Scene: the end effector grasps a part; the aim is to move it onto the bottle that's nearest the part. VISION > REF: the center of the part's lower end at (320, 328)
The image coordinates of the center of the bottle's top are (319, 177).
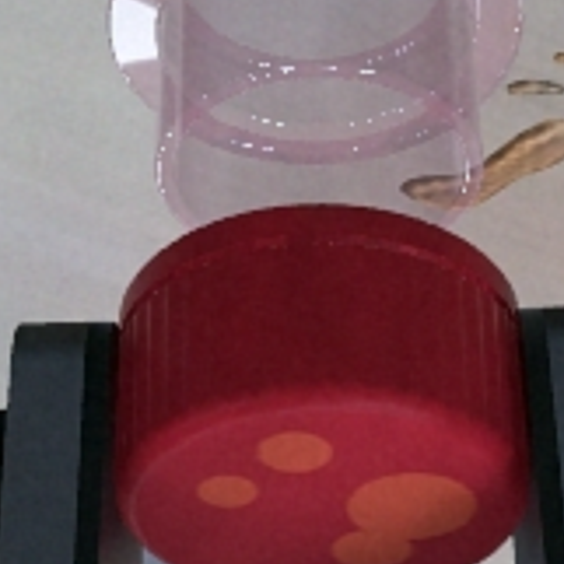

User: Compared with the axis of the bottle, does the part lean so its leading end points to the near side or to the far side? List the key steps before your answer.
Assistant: If it were straight, the part would be seen about 57° from end-on
It's seen about 54° from end-on
Its back end leans 57 - 54 = 3° to the near side, so its leading end points to the far side
So: Far side
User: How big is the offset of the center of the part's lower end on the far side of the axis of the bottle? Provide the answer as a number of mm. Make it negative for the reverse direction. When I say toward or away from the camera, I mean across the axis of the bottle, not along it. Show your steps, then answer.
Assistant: Leading end at (320, 328), bottle at (319, 177)
Gap along the axis ≈ 11.4 mm
Pushed straight on, it lands at (319, 204)
Its miss has a component of 26.3 px to the far side
Scale that way ≈ 8.0 px/mm
Offset = 26.3 / 8.0 = 3.3 mm
So: 3.3
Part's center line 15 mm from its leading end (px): (320, 505)
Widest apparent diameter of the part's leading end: 400 px
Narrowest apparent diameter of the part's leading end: 233 px
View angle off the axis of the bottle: 52°
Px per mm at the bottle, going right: 13.3
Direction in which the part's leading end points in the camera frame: [-0.01, -0.82, 0.57]
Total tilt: 2°
